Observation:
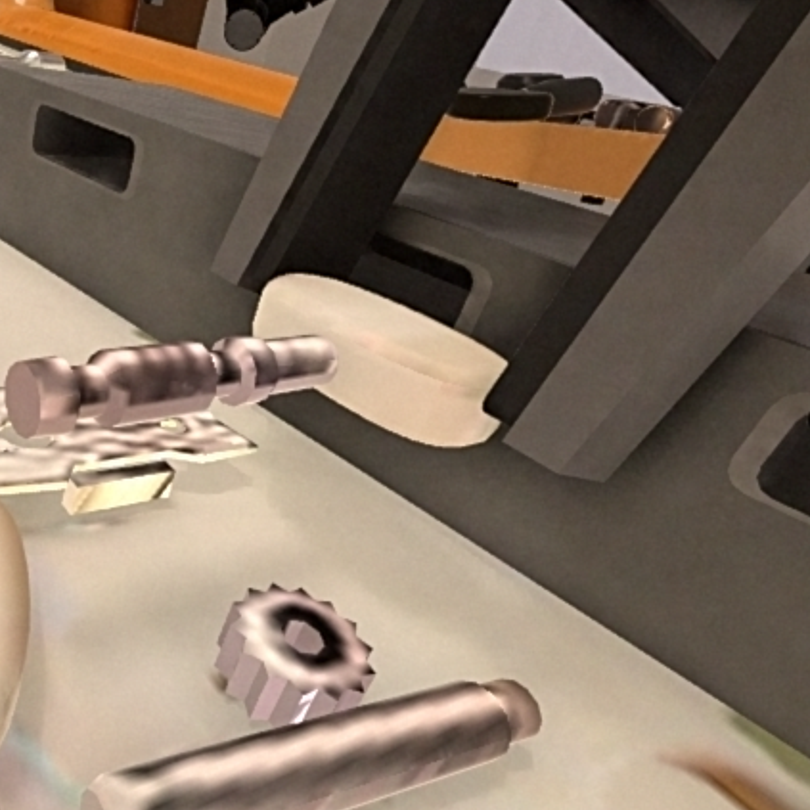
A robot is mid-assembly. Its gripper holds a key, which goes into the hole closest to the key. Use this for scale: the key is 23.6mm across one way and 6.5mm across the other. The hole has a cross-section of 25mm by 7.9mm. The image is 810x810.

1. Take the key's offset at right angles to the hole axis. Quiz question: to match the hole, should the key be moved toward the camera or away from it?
Away from it
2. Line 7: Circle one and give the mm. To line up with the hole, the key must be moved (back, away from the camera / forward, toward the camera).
Back, away from the camera, 9.2 mm
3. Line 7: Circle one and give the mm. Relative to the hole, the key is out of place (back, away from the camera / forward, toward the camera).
Forward, toward the camera, 9.2 mm
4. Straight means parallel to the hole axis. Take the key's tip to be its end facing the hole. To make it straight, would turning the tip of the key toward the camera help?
No
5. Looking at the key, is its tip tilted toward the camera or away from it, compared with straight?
toward
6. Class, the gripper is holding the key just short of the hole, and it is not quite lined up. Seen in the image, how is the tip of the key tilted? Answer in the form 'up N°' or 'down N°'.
down 3°
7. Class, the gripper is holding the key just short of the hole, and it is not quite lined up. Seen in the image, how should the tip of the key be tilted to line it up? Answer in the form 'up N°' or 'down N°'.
up 3°
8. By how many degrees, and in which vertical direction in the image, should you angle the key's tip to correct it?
3° up
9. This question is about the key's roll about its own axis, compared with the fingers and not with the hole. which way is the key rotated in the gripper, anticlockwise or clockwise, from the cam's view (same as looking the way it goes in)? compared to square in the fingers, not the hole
anticlockwise
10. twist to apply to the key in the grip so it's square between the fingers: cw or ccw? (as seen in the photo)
cw
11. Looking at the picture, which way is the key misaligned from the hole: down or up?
Down
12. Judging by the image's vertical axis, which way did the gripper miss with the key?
Down
